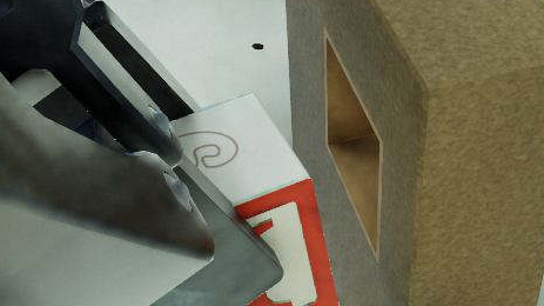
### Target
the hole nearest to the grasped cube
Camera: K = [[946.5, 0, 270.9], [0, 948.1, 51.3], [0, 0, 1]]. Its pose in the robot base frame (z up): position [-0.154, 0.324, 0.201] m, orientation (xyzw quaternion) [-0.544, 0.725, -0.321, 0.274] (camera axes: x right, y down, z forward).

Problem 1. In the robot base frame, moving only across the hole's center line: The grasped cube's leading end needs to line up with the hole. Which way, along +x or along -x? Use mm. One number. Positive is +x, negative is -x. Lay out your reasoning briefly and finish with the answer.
Move toward the bottom of the picture ≈ -6.9 mm, along [-0.75, 0.00, -0.66]
Move to the far side ≈ 15.2 mm, along [0.66, 0.00, -0.75]
x: -6.9 × -0.75 + 15.2 × 0.66 = 15.2 mm
Answer: 15.2
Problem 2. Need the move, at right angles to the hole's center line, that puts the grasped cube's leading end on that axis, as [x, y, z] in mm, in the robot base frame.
[15.3, 0.0, -6.8]
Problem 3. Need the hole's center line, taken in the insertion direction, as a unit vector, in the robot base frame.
[0.00, -1.00, 0.00]
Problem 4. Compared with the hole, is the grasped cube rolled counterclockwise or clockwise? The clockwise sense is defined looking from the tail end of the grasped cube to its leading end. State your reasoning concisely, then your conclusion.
Across its leading end, its midline runs from (280, 129) to (309, 254)
Matched to the hole, that would run from (286, 138) to (303, 245)
So it's rolled about 10° counterclockwise
Answer: Counterclockwise
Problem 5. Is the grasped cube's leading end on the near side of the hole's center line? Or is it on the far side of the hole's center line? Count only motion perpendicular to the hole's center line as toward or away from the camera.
Near side
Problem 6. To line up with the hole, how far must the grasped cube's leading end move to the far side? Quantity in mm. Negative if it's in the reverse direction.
15.2
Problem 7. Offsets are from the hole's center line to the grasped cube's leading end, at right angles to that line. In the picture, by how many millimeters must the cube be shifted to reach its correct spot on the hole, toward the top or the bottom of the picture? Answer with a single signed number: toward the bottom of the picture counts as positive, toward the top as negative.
-6.9 mm
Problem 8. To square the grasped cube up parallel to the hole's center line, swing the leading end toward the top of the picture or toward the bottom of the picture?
Down
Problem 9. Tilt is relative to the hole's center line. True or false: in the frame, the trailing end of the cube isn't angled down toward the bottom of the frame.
False
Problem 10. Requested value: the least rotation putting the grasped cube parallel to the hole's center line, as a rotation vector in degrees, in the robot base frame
[4, 0, -6]
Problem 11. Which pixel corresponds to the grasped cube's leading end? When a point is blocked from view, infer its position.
(295, 194)
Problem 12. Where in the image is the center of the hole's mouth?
(351, 144)
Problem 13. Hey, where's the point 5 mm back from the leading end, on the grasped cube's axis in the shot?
(269, 204)
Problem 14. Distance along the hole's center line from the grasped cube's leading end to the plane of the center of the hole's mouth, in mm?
15.6 mm
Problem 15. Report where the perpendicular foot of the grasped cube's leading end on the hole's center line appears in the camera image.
(275, 161)
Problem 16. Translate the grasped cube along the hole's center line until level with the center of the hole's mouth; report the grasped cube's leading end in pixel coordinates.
(378, 175)
